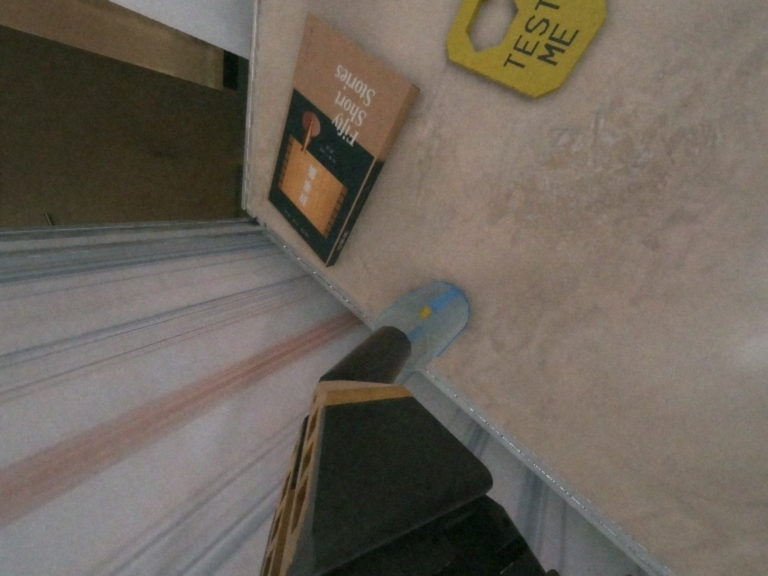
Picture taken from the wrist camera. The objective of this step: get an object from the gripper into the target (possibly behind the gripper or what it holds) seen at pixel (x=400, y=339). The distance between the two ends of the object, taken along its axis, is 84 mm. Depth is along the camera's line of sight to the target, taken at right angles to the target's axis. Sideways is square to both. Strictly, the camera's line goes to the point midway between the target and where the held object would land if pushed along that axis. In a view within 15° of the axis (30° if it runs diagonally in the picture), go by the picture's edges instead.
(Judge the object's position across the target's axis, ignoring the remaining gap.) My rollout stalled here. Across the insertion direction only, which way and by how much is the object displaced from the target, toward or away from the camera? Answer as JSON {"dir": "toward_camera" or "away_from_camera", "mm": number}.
{"dir": "away_from_camera", "mm": 7}
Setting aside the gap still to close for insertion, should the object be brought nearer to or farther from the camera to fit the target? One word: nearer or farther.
nearer
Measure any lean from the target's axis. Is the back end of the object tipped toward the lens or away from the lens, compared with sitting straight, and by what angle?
Toward the lens, 14°
